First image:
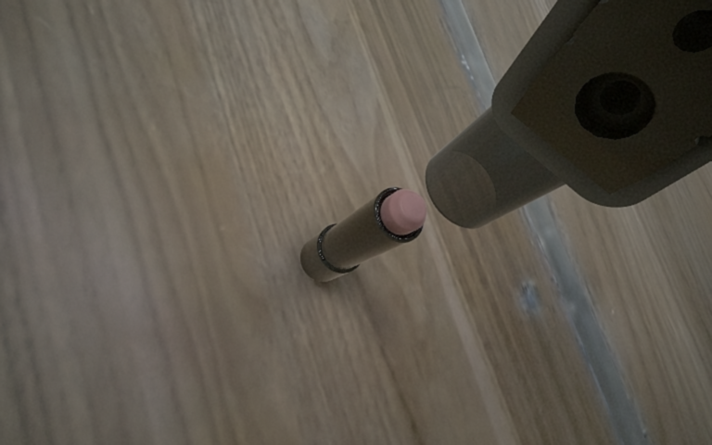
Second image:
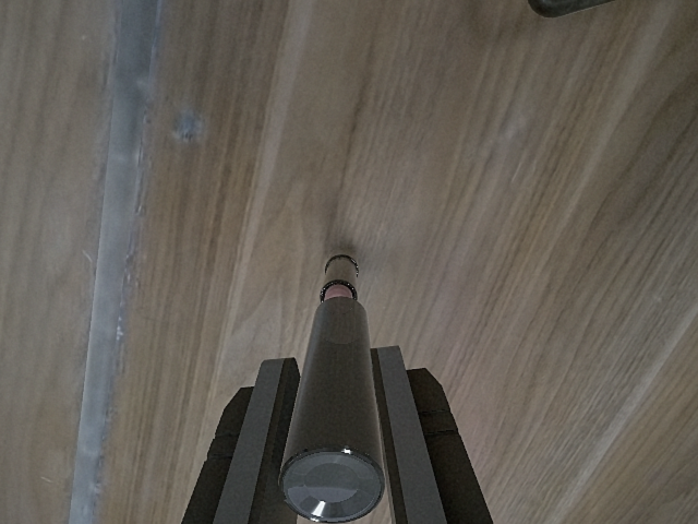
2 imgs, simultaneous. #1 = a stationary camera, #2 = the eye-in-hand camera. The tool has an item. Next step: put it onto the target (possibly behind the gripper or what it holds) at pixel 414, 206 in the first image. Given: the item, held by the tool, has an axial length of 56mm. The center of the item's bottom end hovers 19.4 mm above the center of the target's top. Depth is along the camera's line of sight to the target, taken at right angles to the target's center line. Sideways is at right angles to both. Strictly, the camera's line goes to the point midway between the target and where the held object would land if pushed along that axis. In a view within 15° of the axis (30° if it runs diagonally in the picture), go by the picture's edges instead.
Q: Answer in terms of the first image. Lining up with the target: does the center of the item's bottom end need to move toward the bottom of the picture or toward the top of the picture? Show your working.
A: Leading end at (462, 188), target at (414, 206)
Gap along the axis ≈ 19.4 mm
Pushed straight on, it lands at (412, 214)
Its miss has a component of 7.1 px toward the bottom of the picture
Scale that way ≈ 3.87 px/mm
Offset = 7.1 / 3.87 = 1.8 mm
So: up

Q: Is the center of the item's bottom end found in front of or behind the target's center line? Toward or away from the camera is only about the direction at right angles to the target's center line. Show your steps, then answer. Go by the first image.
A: The first image: leading end at (462, 188), target at (414, 206)
The second image: leading end at (340, 321), target at (337, 304)
Let g be the gap along the axis, d the offset away from the first image's camera, and s the offset downward in the first image
s ≈ 1.8 mm
In the first image it looks 10.8 mm out along the axis: 0.63 g + 0.78 d - 0.01 s = 10.8
In the second image it looks 1.7 mm across the axis (right is positive): -1.0 d - 0.03 s = 1.7
Solving: g = 19.3 mm, d = -1.8 mm
So: in front

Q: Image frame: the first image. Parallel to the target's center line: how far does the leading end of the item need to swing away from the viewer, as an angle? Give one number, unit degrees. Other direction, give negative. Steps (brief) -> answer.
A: Leading end at (462, 188)
10 mm back along its center line: (493, 166)
If it were straight, that would be at (496, 169)
The difference has a component of 0.5 px toward the viewer
At about 3.48 px/mm, that's 0.5 / 3.48 = 0.1 mm
Its rear end leans asin(0.1 / 10) = 1° that way, so its leading end points away from the viewer
So: -1
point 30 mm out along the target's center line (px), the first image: (498, 157)
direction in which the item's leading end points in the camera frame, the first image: [-0.38, 0.34, 0.86]
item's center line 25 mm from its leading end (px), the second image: (338, 368)
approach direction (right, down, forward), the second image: [0.01, -0.25, 0.97]
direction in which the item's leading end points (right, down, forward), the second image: [0.00, -0.32, 0.95]
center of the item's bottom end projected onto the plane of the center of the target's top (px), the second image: (342, 300)
